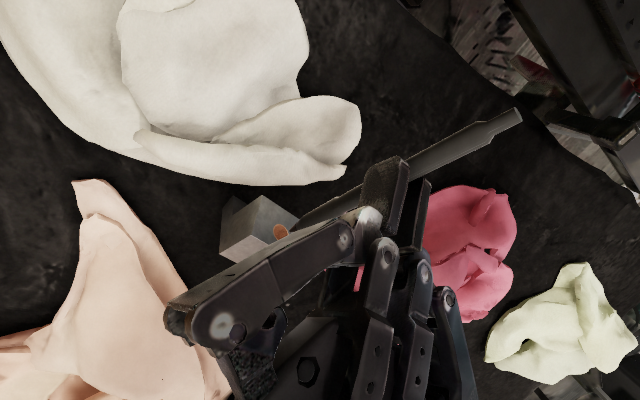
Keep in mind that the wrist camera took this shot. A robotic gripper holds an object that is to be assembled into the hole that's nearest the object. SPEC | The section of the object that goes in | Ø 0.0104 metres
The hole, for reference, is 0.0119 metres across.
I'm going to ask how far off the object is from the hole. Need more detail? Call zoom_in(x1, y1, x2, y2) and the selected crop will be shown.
zoom_in(230, 190, 330, 290)
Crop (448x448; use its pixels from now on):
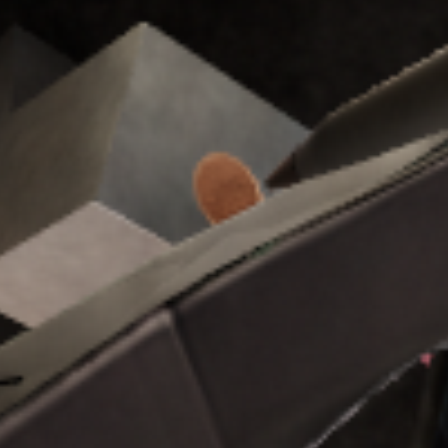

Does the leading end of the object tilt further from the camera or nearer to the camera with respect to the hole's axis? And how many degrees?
Further, 8 degrees
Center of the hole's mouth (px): (228, 193)
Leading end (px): (271, 184)
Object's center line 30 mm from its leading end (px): (398, 119)
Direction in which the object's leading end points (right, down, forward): [-0.63, 0.36, 0.68]
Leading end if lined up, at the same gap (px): (264, 174)
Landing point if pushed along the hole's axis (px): (235, 203)
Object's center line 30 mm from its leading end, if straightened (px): (413, 106)
